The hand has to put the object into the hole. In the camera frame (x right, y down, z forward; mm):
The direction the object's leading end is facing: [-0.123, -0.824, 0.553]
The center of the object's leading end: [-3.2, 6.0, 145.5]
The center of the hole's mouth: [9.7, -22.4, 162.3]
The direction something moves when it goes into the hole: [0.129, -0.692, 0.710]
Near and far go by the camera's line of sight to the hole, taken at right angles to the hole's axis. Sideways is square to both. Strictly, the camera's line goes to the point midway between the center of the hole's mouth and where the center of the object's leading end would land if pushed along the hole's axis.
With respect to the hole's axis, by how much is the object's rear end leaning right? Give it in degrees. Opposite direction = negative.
15.7
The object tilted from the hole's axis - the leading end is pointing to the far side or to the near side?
near side
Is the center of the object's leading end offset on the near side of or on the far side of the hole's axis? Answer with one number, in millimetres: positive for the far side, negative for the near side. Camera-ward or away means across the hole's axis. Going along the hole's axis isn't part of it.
9.6
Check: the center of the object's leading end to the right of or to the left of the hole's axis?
left
